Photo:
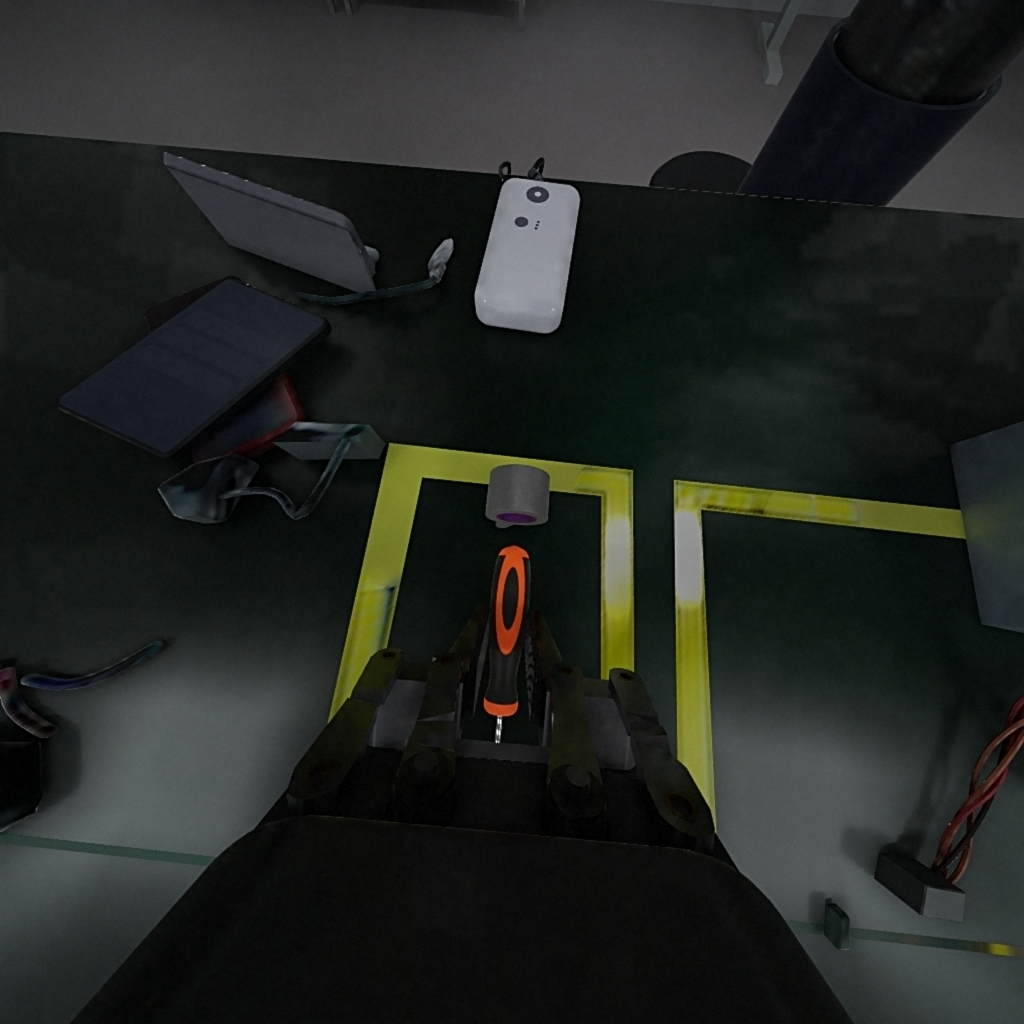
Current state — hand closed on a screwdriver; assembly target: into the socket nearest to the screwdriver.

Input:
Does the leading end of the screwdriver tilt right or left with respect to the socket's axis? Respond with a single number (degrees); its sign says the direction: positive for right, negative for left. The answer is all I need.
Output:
+0.3
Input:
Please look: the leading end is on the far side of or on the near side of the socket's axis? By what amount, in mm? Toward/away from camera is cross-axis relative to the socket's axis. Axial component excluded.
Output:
Unclear from this view: probably between 5 mm to the near side and 7 mm to the far side. A closer look or another angle would help.
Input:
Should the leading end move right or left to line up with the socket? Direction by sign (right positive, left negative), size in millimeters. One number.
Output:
0
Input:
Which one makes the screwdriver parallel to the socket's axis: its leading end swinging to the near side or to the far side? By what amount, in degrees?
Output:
far side, 0.1 degrees
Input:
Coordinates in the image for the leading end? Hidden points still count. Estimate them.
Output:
[514, 545]
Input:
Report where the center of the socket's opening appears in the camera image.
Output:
[516, 518]
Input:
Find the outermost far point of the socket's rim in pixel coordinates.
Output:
[516, 522]
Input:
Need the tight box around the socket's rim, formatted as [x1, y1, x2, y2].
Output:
[498, 513, 534, 522]
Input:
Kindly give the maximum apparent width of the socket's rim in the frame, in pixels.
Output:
36 px
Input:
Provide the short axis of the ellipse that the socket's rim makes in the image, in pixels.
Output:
8 px
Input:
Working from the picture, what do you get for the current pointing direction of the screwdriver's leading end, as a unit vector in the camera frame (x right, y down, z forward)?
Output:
[0.09, -0.96, 0.25]
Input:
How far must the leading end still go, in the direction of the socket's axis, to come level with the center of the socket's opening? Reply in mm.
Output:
17 mm
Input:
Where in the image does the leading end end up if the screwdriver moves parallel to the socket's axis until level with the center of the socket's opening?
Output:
[517, 517]
